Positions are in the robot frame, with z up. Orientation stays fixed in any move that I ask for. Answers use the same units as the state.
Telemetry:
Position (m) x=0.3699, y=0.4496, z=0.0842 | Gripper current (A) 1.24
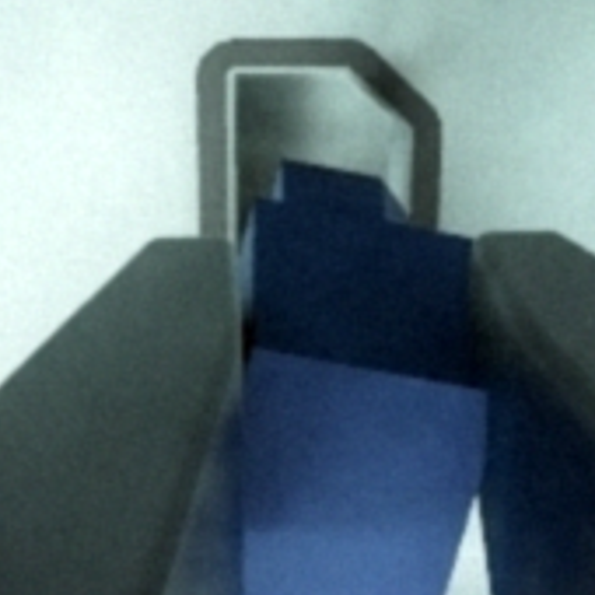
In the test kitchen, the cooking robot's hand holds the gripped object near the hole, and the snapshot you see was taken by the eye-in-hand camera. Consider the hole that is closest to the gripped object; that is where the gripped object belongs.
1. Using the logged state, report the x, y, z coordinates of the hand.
x=0.3699, y=0.4496, z=0.0842

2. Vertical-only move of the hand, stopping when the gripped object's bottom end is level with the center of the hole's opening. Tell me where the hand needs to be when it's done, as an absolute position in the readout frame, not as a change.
x=0.3699, y=0.4496, z=0.0787

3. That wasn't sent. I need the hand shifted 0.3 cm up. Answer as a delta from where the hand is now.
x=0.0000, y=0.0000, z=0.0030
